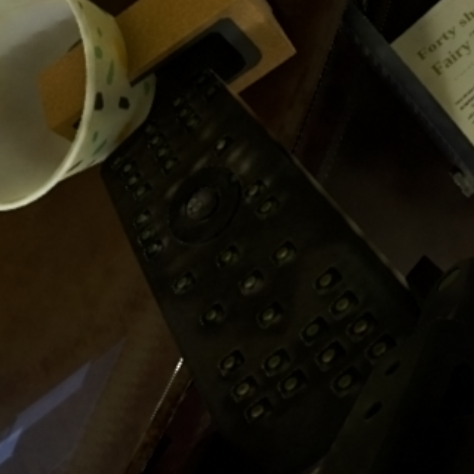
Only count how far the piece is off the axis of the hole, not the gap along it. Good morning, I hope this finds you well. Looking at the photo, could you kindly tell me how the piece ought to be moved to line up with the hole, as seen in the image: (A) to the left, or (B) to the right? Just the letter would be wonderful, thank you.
B
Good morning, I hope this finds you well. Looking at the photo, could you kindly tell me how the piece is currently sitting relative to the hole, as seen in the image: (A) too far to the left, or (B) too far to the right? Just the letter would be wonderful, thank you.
A
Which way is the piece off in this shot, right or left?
It's off to the left.
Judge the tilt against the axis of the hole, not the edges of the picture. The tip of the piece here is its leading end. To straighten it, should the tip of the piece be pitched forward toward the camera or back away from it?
The tip should be pitched forward toward the camera.
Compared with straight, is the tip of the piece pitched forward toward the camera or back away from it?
The tip is pitched back away from the camera.
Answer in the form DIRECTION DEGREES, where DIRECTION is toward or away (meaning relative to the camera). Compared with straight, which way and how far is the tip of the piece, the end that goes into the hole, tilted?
away 18
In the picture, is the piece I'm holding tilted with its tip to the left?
Yes
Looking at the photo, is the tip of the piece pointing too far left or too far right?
It's pointing too far left.
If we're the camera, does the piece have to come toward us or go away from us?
toward us
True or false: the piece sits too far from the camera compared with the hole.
True
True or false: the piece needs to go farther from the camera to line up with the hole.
False
